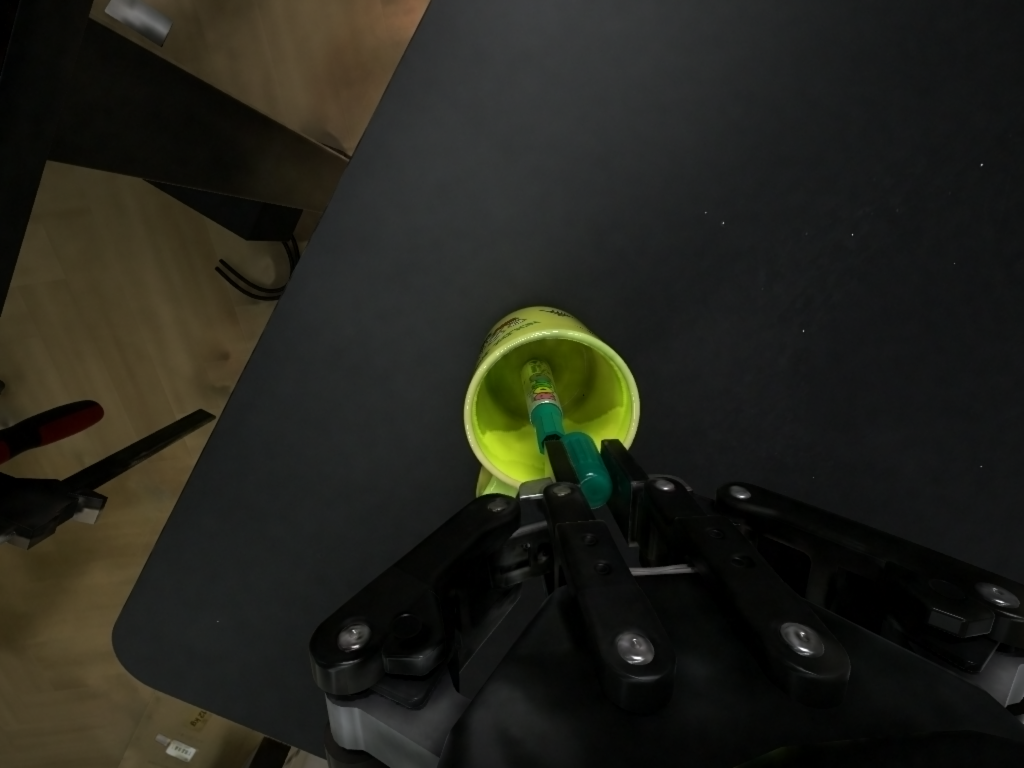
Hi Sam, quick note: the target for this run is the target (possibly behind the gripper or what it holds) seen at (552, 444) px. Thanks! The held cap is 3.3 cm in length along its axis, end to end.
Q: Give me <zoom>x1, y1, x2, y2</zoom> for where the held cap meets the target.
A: <zoom>490, 400, 610, 520</zoom>
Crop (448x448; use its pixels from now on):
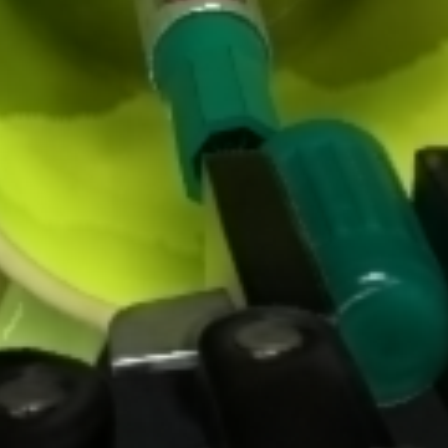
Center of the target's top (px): (235, 166)
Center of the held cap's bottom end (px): (317, 191)
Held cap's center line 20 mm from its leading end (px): (354, 278)
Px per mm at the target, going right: 8.8
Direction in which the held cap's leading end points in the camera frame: [-0.04, -0.27, 0.96]
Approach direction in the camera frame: [-0.01, -0.30, 0.95]
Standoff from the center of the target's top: 7.2 mm
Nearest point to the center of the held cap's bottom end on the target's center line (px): (241, 195)
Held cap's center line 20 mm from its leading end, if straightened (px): (349, 283)
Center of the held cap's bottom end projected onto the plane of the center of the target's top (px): (308, 163)

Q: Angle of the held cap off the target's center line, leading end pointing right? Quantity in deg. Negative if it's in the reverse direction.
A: -2

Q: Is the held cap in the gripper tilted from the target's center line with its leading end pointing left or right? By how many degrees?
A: 2 degrees left
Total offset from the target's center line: 8.3 mm
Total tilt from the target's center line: 2 degrees
